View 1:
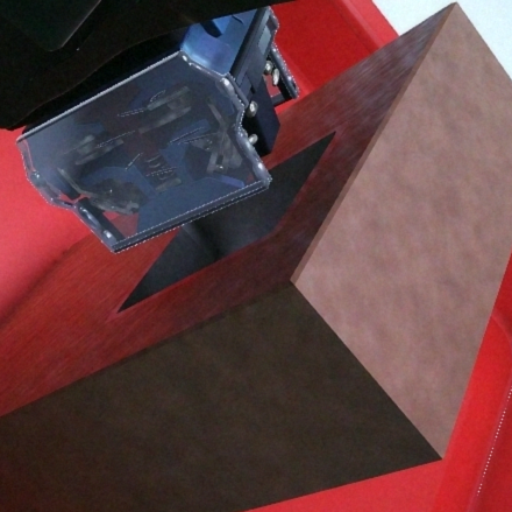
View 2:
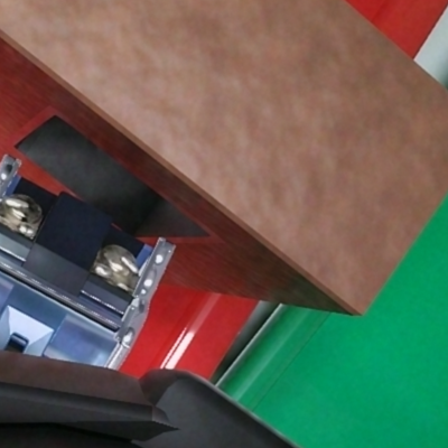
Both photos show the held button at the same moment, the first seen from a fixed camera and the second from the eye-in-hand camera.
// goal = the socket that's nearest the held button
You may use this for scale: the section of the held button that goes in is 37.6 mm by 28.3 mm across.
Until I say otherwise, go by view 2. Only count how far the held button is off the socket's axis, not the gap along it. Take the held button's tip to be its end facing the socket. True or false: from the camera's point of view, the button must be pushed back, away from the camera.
True

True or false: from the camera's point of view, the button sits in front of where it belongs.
True

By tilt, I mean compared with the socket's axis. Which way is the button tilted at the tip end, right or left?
Left

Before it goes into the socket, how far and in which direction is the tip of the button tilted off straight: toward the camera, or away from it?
9° away from the camera
